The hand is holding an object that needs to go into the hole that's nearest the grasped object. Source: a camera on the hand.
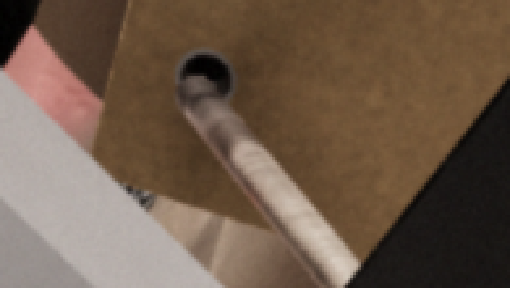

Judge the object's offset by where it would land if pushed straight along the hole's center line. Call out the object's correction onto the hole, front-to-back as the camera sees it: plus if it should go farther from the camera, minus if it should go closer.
-2.0 mm

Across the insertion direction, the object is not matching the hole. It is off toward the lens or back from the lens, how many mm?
Back from the lens, 2.0 mm.

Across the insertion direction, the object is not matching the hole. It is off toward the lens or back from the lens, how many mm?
Back from the lens, 2.0 mm.

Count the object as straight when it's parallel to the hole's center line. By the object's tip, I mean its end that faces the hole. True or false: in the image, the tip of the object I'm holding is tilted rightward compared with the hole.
False

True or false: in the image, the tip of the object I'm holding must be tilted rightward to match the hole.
True

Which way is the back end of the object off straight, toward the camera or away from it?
Away from the camera, by 6.0°.

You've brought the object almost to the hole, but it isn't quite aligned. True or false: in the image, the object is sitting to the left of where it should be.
True
